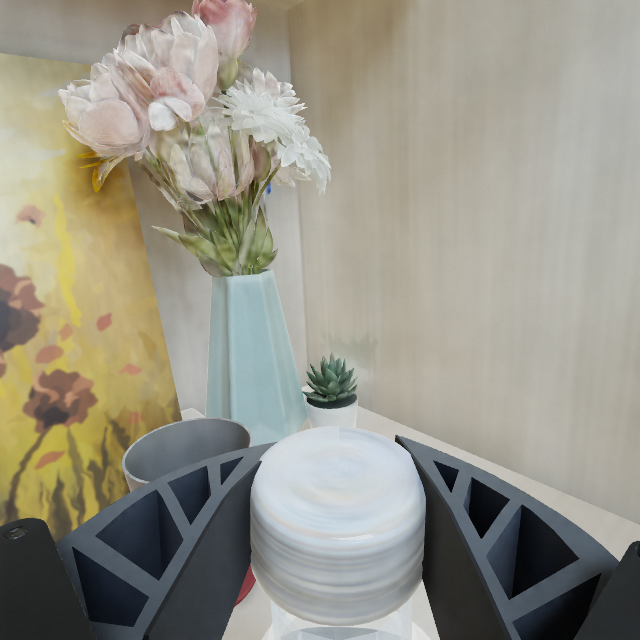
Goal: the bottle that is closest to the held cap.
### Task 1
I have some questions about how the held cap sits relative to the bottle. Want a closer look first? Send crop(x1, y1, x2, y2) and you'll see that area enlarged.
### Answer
crop(180, 350, 470, 640)
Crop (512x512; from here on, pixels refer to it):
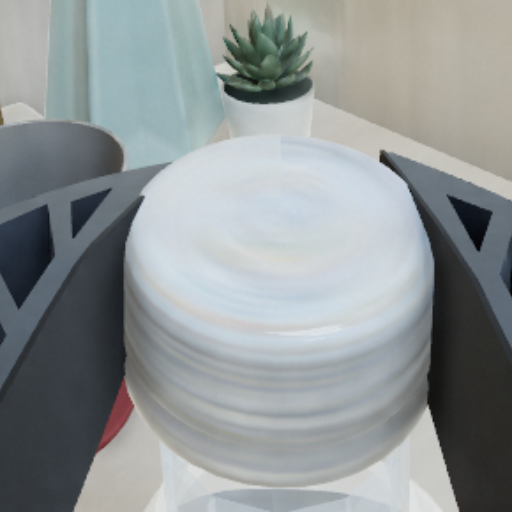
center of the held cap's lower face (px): [277, 343]
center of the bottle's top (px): [281, 404]
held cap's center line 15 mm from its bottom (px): [279, 251]
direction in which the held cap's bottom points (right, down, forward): [0.00, 0.94, 0.33]
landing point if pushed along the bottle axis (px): [281, 415]

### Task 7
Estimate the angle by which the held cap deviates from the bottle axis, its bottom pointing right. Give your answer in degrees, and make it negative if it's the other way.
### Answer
-3

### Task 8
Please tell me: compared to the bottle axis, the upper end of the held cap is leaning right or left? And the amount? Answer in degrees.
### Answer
3° right

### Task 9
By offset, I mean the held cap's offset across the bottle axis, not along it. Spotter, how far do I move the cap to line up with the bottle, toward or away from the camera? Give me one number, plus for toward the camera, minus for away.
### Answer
-2 mm

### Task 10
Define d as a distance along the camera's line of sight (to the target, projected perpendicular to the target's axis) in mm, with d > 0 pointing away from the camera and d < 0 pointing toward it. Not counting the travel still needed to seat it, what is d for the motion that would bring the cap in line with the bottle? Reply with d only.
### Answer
2

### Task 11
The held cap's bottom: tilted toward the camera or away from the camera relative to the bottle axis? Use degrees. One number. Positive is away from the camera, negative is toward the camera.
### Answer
+5
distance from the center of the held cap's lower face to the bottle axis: 2 mm
